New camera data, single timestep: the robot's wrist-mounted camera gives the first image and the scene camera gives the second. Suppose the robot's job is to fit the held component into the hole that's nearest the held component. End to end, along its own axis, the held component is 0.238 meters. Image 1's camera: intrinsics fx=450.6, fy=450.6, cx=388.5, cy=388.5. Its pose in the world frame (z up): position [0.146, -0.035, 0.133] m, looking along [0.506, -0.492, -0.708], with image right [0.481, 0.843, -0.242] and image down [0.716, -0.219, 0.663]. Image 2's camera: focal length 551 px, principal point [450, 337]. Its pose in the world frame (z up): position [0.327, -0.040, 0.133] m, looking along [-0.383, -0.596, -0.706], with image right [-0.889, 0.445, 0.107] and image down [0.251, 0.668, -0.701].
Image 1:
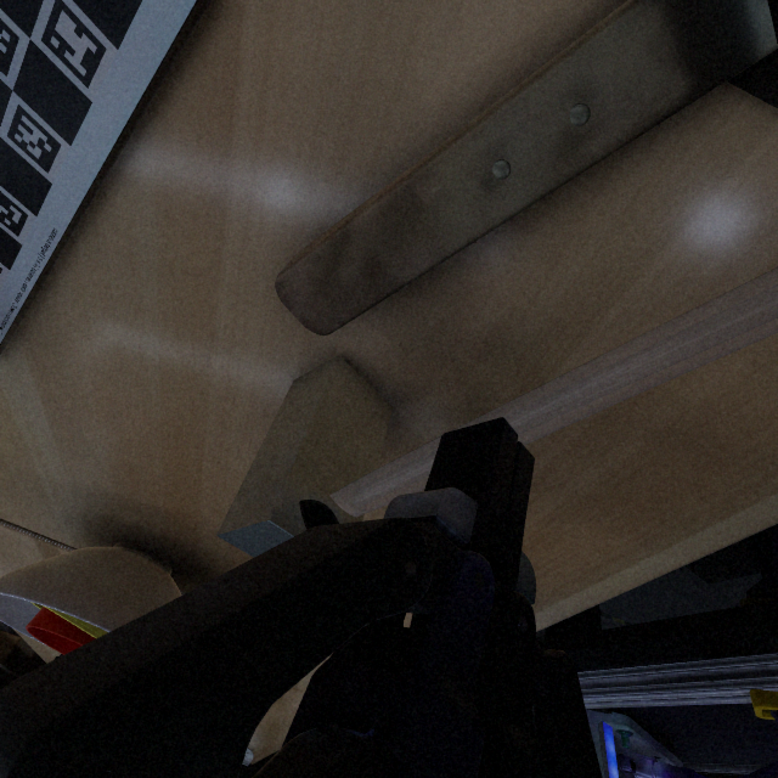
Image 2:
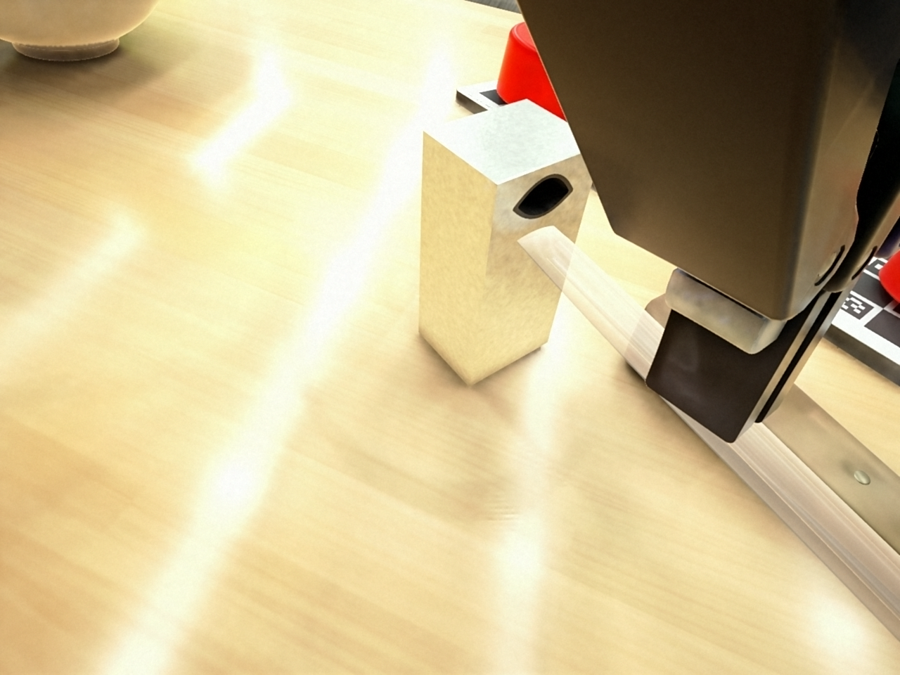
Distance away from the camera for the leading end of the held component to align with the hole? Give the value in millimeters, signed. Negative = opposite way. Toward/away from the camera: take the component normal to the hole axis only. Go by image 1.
-8.1

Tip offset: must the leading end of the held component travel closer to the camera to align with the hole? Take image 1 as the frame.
Yes

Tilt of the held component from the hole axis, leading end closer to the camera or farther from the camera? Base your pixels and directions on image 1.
Closer

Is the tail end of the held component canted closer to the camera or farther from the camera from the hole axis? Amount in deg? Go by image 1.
6° farther

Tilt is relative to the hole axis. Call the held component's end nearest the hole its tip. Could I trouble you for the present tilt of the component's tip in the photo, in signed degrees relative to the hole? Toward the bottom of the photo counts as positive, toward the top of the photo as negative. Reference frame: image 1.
+8°

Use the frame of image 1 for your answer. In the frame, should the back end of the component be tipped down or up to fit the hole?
down
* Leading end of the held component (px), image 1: [343, 506]
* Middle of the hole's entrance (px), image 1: [321, 522]
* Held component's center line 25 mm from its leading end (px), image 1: [399, 480]
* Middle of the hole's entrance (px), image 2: [544, 196]
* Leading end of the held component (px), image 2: [535, 233]
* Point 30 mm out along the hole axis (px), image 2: [635, 260]
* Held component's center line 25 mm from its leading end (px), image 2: [602, 299]
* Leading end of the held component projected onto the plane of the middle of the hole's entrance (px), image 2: [527, 226]
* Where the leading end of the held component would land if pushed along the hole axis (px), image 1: [336, 508]

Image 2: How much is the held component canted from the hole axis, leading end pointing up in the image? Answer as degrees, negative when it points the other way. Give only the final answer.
7

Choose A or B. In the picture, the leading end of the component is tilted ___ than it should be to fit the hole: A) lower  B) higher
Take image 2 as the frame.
B
